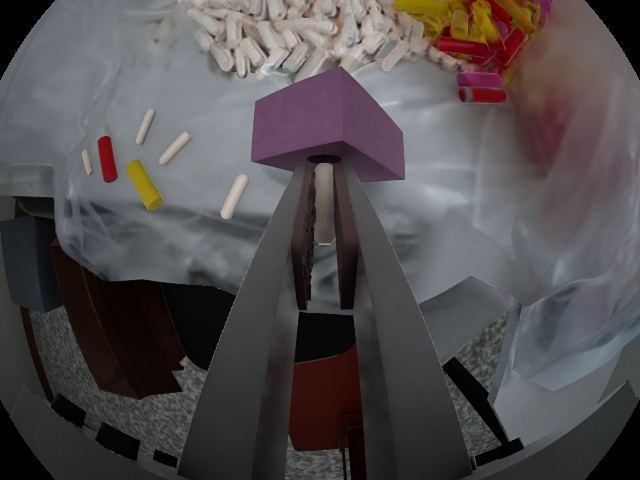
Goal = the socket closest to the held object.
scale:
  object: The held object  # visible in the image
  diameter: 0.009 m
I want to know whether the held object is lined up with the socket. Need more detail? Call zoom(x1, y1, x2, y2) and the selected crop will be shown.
zoom(240, 130, 360, 250)
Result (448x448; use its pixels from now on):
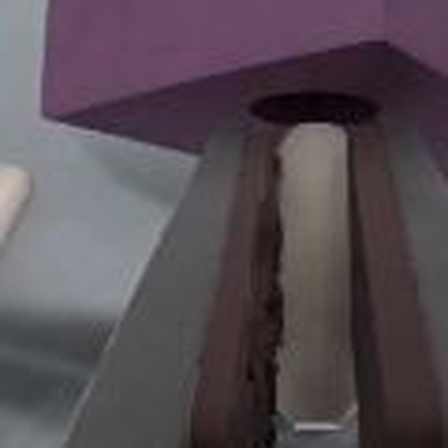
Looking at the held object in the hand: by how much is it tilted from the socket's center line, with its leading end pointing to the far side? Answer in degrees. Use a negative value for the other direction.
12
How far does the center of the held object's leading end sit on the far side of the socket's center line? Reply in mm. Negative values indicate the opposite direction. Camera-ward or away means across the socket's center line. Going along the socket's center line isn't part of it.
0
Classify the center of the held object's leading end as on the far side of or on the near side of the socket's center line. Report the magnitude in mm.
0 mm
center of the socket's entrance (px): (314, 110)
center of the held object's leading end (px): (316, 132)
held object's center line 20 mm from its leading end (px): (316, 305)
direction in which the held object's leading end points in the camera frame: [0.01, -0.99, 0.15]
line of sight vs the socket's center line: 74°
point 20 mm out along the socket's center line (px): (313, 288)
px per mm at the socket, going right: 9.0
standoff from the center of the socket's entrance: 2 mm
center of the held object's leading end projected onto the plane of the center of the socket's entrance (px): (316, 110)
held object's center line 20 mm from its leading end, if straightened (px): (315, 311)
